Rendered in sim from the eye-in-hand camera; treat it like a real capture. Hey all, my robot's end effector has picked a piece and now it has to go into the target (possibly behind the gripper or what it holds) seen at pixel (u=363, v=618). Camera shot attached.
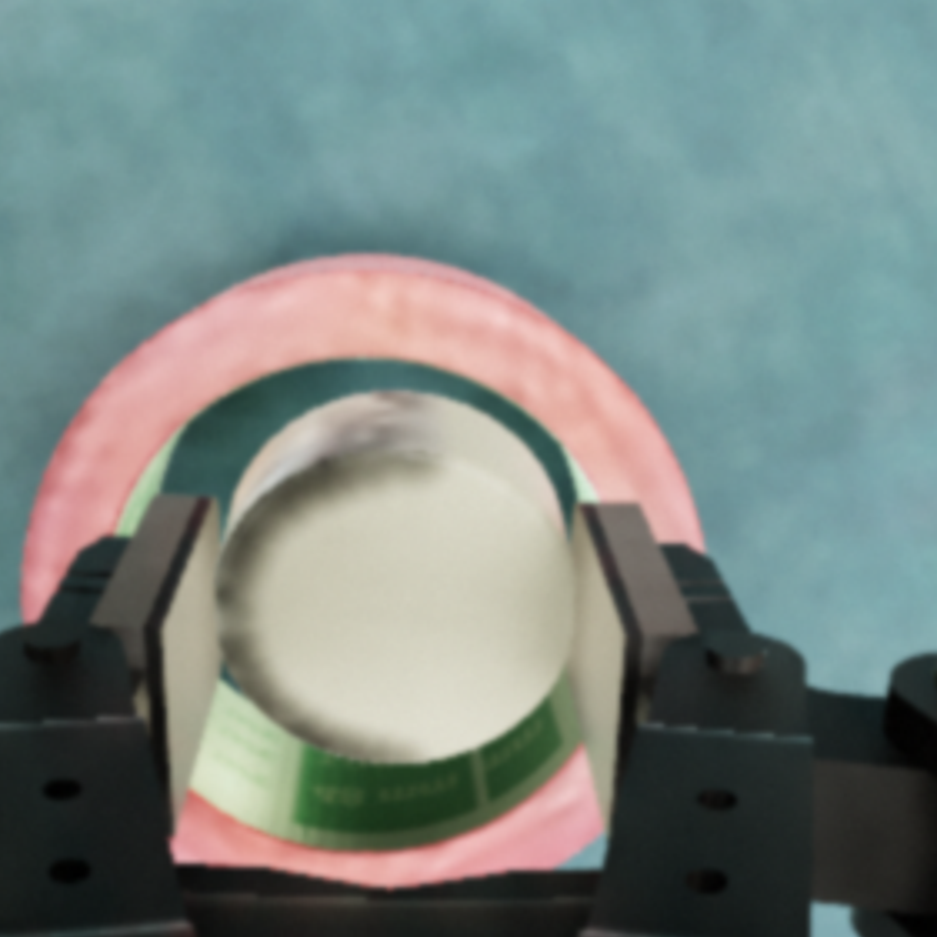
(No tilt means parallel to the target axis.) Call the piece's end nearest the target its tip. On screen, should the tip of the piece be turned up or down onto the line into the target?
down
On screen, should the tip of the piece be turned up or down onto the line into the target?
down
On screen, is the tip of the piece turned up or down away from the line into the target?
up
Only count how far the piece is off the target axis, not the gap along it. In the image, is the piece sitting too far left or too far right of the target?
Right
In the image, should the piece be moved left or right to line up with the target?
Left
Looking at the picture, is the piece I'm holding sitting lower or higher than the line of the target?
higher
